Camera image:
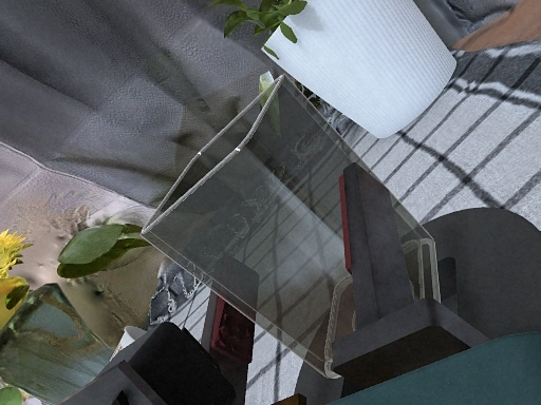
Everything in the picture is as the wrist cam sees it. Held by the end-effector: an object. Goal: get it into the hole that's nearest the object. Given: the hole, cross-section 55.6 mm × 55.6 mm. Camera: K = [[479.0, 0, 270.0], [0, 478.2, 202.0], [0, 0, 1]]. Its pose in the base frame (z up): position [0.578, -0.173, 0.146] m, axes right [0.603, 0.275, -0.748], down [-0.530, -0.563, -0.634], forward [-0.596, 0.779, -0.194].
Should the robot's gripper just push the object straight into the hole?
No. Swing the object's rear end 2° down in the image and 4° away from the camera, pivoting on its leading end. Roll it 3° clockwise, as seen from its rear end. Move the object 3.2 mm down in the image and 6.7 mm toward the camera. Then push it straight in.
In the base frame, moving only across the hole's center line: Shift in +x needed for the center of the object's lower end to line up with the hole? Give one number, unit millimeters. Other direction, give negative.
+1.8
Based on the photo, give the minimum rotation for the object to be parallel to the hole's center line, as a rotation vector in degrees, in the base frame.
[-2, -5, 0]
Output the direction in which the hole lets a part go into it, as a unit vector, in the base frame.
[0.00, 0.00, -1.00]
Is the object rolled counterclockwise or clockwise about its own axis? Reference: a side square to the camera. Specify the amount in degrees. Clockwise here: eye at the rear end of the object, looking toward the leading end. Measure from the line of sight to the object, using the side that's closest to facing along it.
clockwise, 34°
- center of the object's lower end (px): (383, 307)
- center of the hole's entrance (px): (398, 330)
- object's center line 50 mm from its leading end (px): (297, 228)
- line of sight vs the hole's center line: 58°
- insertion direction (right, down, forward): [0.75, 0.63, 0.19]
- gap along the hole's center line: 7.5 mm
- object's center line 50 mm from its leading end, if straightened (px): (291, 230)
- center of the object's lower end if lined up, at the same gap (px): (384, 319)
